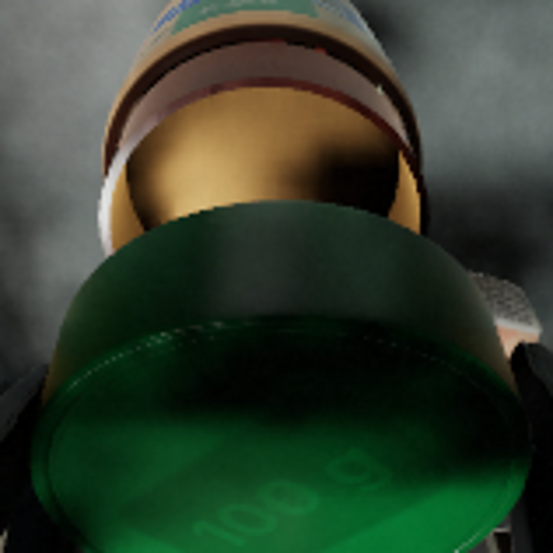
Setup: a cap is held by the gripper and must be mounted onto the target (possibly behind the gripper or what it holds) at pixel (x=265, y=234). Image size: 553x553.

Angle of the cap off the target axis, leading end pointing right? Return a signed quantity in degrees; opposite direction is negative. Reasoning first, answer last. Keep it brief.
Leading end at (279, 391)
20 mm back along its center line: (282, 502)
If it were straight, that would be at (284, 502)
The difference has a component of 2.7 px left
At about 7.67 px/mm, that's 2.7 / 7.67 = 0.4 mm
Its tail end leans asin(0.4 / 20) = 1° that way, so its leading end points right
Answer: 1
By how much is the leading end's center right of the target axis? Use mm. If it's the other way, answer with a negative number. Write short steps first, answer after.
Leading end at (279, 391), target at (265, 234)
Gap along the axis ≈ 29.7 mm
Pushed straight on, it lands at (273, 272)
Its miss has a component of 6.3 px right
Scale that way ≈ 5.54 px/mm
Offset = 6.3 / 5.54 = 1.1 mm
Answer: 1.1
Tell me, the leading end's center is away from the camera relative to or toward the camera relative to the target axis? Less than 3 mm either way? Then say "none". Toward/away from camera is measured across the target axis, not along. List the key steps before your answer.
Leading end at (279, 391), target at (265, 234)
Gap along the axis ≈ 29.7 mm
Pushed straight on, it lands at (273, 272)
Its miss has a component of 38.1 px away from the camera
Scale that way ≈ 4.5 px/mm
Offset = 38.1 / 4.5 = 8.5 mm
Answer: Away
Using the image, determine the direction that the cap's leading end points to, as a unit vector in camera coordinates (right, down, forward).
[-0.03, -0.60, 0.80]
